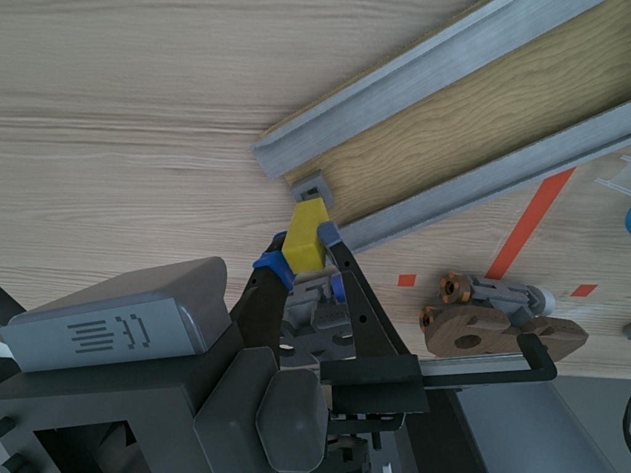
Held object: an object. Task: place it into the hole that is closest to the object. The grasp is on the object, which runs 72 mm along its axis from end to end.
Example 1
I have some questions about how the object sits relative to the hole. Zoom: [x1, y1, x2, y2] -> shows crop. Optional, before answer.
[270, 150, 370, 250]
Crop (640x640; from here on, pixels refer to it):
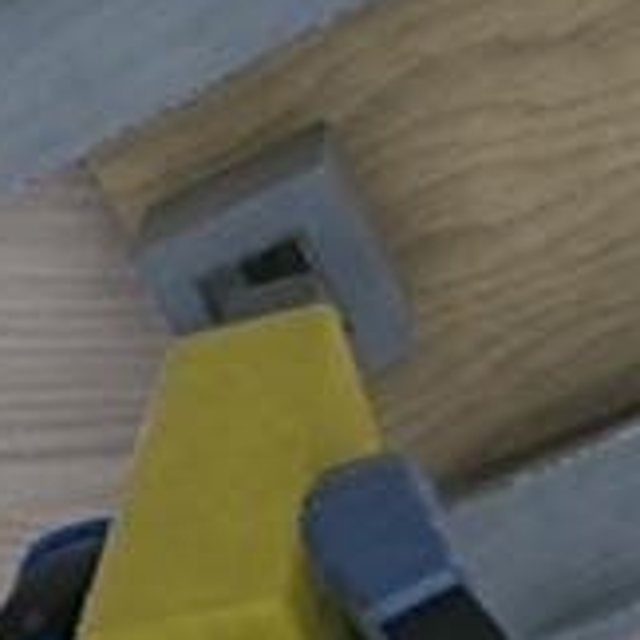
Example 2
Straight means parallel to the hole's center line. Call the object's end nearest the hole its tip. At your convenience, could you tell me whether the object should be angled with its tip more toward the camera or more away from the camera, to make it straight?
Away
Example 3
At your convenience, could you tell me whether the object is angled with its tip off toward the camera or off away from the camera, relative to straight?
Toward
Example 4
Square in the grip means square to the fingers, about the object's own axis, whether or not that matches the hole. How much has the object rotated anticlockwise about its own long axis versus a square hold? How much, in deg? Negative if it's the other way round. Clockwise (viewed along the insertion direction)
-1
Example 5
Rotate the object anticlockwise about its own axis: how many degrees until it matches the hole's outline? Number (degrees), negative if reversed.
10
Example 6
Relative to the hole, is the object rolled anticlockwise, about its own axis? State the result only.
No
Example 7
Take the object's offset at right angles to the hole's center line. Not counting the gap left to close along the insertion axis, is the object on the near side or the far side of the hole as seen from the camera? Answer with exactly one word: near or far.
near
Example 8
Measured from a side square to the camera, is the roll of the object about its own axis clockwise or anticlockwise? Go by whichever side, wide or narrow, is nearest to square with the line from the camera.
Anticlockwise
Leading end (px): (290, 314)
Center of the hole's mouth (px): (273, 304)
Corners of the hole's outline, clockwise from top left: (194, 280), (298, 230), (351, 329), (249, 374)
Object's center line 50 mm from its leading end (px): (243, 555)
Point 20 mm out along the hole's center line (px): (262, 376)
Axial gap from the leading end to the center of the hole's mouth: 6.5 mm
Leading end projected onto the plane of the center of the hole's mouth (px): (292, 293)
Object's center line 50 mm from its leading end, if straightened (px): (263, 536)
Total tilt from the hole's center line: 4°
